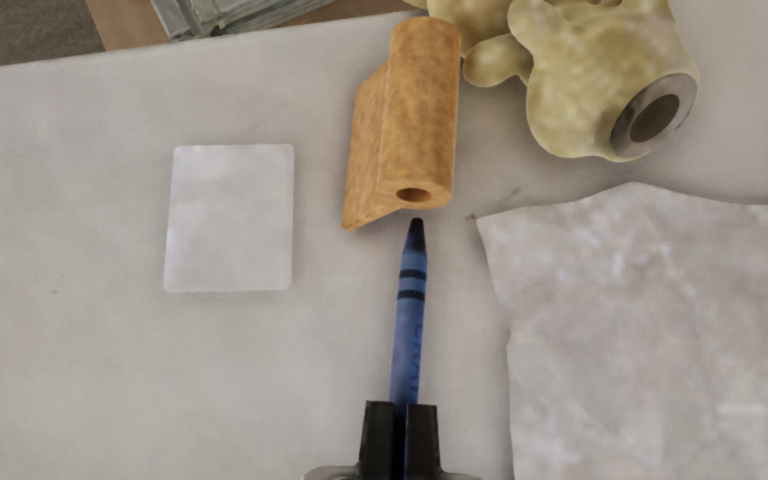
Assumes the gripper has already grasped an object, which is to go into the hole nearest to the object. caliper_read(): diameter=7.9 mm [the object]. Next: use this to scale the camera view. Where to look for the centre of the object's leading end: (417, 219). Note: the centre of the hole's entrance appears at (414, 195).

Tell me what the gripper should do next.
Swing the object's rear end 3.8° to the far side, pivoting on its leading end. Shift the object 0.001 m left and 0.008 m to the near side. Then guide it straight in.

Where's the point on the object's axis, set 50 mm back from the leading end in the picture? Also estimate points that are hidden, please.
(403, 390)

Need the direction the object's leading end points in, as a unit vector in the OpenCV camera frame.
[0.09, -0.92, 0.39]

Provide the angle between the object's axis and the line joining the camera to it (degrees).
65.2°

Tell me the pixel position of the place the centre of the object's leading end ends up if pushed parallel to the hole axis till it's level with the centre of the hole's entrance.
(418, 206)

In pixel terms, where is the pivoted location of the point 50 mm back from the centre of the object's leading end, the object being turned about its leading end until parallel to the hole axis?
(404, 392)
